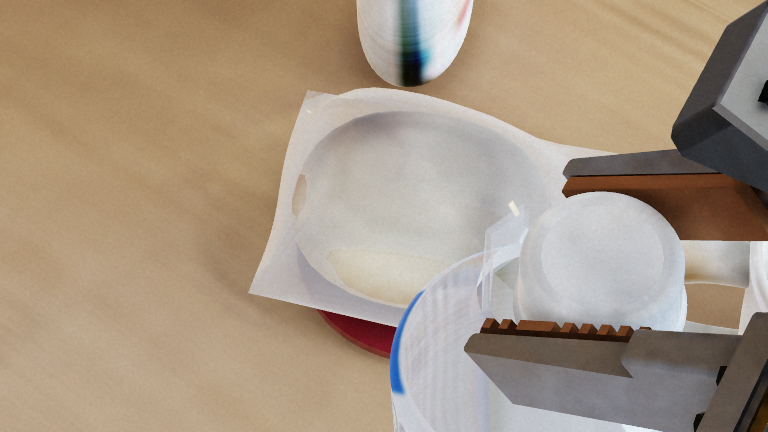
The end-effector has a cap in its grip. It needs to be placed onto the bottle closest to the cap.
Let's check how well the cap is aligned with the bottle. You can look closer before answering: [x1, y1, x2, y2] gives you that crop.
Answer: [408, 72, 768, 432]
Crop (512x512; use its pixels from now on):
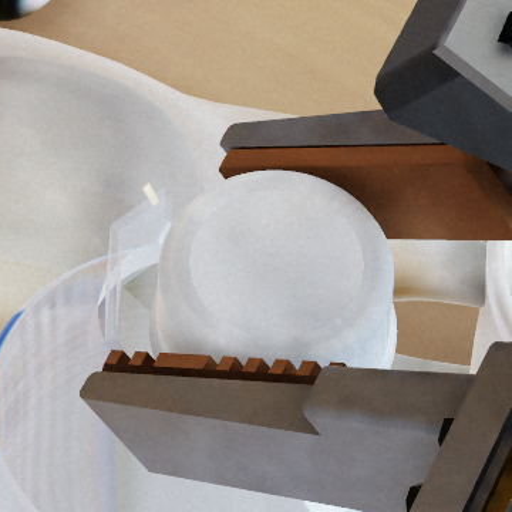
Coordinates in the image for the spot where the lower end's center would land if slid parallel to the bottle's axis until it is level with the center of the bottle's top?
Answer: (270, 352)
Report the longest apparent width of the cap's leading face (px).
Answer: 247 px
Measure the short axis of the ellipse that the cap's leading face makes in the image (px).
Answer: 212 px
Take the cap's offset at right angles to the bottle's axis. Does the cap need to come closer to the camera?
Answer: No.
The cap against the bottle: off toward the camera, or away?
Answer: toward the camera
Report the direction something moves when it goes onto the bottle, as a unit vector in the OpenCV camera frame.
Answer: [0.04, 0.60, 0.80]
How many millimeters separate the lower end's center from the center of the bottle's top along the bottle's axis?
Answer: 4.2 mm
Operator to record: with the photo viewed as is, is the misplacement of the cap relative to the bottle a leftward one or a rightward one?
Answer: Rightward
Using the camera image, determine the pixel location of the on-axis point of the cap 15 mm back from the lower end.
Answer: (275, 271)
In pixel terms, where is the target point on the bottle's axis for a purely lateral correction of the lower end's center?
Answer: (198, 240)
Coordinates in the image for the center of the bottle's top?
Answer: (197, 259)
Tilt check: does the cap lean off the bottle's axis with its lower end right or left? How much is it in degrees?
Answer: Right, 1.1°
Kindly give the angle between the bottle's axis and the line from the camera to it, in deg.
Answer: 35.7°
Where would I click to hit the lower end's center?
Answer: (272, 333)
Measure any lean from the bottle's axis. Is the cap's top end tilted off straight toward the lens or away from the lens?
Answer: Toward the lens, 4.7 degrees.
